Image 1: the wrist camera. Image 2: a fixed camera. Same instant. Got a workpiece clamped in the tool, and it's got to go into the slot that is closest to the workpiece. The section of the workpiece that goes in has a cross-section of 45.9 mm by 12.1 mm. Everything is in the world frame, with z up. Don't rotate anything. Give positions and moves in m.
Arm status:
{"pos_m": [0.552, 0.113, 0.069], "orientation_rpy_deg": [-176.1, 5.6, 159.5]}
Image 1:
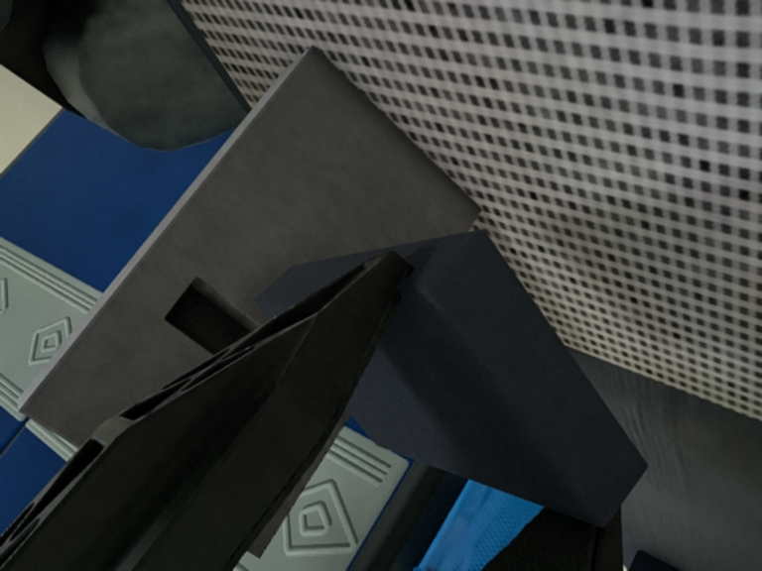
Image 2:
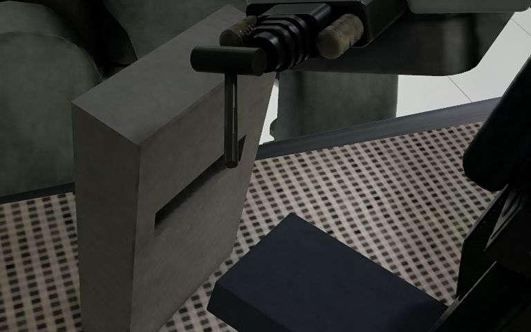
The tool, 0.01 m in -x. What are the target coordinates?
[0.542, 0.113, 0.069]
